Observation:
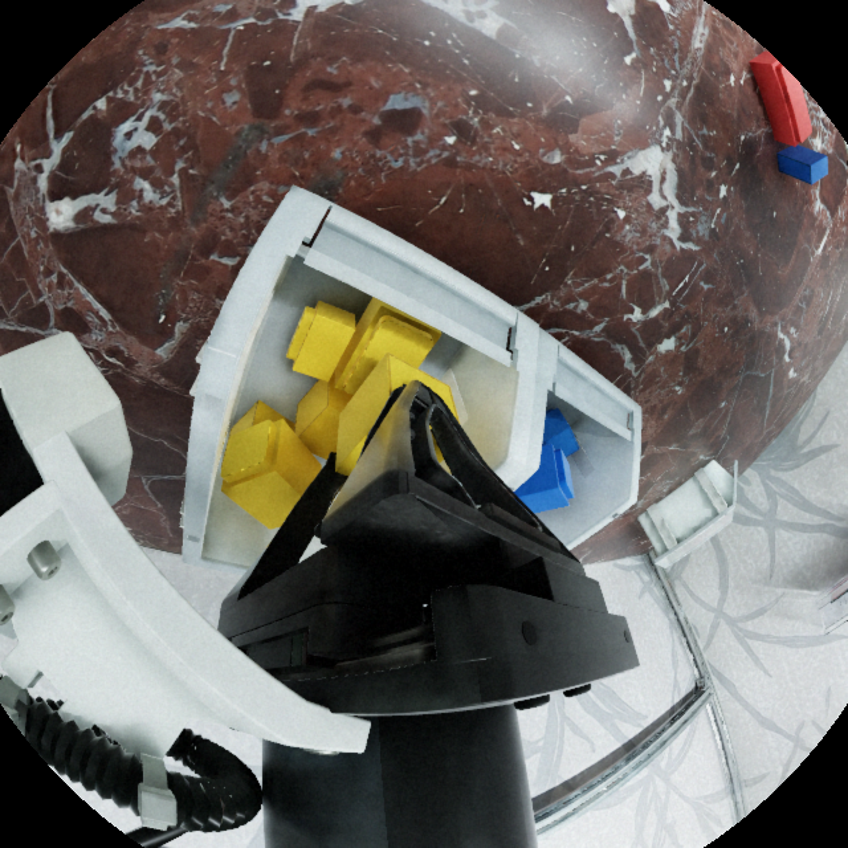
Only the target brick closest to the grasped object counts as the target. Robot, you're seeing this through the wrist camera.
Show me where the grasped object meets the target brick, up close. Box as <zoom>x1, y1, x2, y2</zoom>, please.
<zoom>290, 250, 480, 440</zoom>
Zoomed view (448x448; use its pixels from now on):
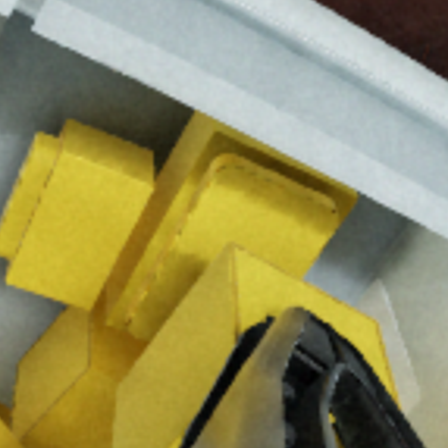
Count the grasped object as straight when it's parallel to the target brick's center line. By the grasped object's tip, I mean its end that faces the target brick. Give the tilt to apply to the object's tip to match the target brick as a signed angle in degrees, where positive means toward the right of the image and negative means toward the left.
-4°
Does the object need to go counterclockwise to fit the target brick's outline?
Yes
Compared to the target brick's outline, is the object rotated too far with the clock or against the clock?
with
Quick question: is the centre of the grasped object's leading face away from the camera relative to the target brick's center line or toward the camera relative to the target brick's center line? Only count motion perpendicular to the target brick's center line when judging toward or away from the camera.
away
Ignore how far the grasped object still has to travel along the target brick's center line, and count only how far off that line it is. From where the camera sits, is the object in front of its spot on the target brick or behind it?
behind
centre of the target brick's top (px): (230, 275)
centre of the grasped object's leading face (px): (244, 354)
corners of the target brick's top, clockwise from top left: (221, 158), (347, 215), (237, 374), (120, 334)
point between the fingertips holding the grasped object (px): (227, 424)
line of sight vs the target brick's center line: 35°
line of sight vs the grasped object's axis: 40°
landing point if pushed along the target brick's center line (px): (233, 299)
